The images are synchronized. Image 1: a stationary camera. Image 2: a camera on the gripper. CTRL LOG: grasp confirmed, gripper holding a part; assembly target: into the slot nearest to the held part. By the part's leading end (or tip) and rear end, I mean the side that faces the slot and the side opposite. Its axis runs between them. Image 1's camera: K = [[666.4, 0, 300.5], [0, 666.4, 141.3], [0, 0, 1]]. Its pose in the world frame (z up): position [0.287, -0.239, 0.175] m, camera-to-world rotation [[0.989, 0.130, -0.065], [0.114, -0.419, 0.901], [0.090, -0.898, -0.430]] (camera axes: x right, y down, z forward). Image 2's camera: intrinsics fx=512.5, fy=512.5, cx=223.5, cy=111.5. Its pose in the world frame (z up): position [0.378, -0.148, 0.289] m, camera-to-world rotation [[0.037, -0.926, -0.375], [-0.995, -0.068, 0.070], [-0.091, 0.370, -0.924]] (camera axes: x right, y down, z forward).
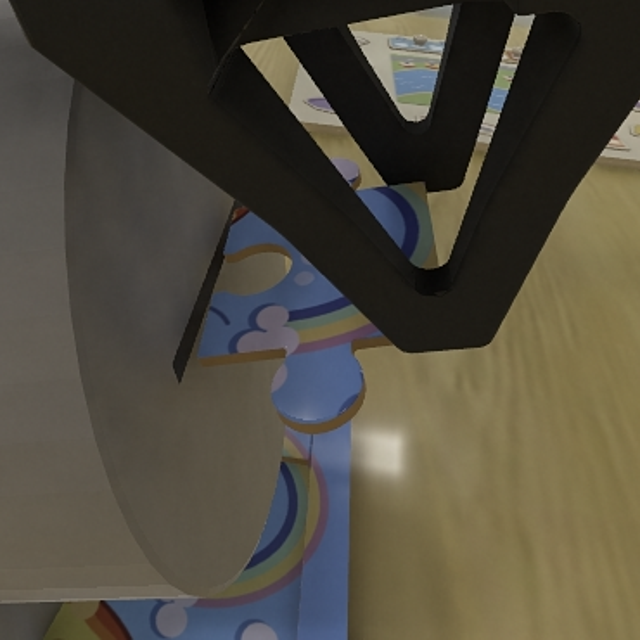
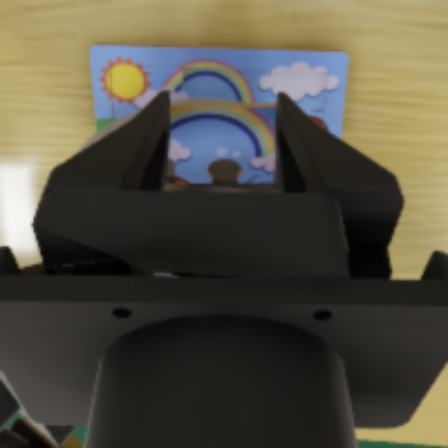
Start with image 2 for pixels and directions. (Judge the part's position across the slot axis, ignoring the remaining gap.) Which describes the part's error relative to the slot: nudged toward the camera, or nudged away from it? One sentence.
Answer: It's nudged toward the camera.

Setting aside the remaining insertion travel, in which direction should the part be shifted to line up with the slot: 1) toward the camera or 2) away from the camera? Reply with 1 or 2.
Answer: 2

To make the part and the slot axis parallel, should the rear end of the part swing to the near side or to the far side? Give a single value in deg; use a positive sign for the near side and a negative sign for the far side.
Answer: -1

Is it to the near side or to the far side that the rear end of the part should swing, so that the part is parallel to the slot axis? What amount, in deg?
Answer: Far side, 1°

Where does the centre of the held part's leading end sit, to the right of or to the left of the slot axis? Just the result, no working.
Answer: Right

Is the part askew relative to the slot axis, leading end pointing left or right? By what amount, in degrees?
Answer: Right, 1°

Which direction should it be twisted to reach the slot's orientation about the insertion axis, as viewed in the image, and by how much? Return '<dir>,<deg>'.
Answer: clockwise,6

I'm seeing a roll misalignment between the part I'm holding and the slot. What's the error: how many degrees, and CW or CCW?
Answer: 6° CCW
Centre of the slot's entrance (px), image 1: (222, 247)
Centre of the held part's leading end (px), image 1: (219, 277)
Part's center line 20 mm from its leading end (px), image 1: (318, 263)
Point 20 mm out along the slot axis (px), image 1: (313, 236)
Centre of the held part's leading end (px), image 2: (224, 181)
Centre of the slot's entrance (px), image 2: (197, 181)
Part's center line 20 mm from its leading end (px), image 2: (224, 148)
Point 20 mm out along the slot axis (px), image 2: (196, 148)
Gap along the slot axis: 2.2 mm
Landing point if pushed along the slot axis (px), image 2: (224, 184)
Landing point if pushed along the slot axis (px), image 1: (208, 278)
